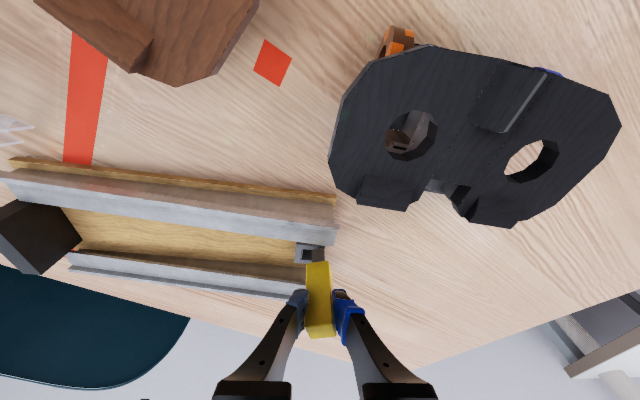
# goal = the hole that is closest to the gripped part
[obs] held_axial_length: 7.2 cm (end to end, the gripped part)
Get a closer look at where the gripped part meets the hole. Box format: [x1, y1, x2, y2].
[260, 210, 360, 310]
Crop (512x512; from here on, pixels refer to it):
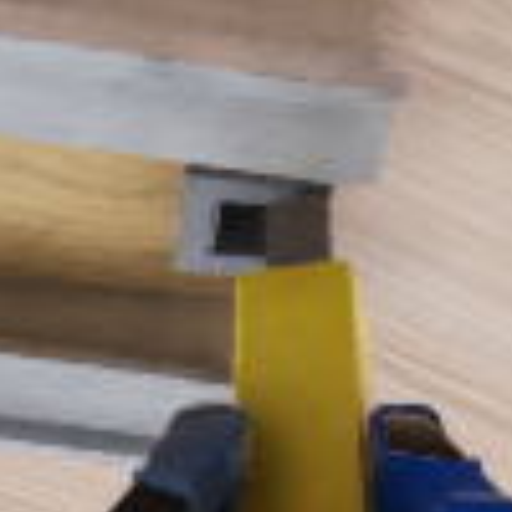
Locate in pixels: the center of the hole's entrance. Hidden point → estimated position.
(251, 231)
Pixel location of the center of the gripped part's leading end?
(302, 213)
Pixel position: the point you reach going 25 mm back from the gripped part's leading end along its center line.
(305, 328)
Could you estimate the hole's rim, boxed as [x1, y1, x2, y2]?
[208, 202, 294, 259]
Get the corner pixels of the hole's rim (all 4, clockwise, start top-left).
(216, 202), (294, 209), (283, 259), (208, 253)
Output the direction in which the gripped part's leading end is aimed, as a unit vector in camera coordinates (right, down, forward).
[-0.02, -0.59, 0.81]
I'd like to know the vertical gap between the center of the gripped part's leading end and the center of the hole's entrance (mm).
3
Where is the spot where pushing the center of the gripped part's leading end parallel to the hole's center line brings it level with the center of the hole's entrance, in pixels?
(302, 199)
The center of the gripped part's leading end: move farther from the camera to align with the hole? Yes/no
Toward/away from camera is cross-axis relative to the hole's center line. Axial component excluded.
Yes
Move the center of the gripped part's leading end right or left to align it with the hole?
Left
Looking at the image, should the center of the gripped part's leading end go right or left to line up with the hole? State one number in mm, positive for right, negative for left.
-10
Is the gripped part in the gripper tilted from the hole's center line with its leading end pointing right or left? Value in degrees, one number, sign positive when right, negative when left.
0
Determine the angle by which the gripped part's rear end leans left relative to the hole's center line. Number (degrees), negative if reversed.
0
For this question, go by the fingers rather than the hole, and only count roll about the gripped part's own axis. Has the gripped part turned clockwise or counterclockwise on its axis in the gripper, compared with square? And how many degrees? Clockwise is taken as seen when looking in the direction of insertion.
Can't tell exactly from this view: somewhere between 6° clockwise and 24° counterclockwise. I'd look again from closer, or from another side.
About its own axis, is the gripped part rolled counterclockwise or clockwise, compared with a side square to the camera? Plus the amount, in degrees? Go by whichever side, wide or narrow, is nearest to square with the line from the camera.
Hard to tell from this view: somewhere between 15° clockwise and 15° counterclockwise. A closer look or another angle would help.
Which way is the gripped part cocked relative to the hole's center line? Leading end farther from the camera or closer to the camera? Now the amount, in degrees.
0°
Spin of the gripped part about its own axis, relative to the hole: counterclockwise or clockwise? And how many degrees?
Can't tell exactly from this view: somewhere between 10° counterclockwise and 40° counterclockwise. A closer look or another angle would help.
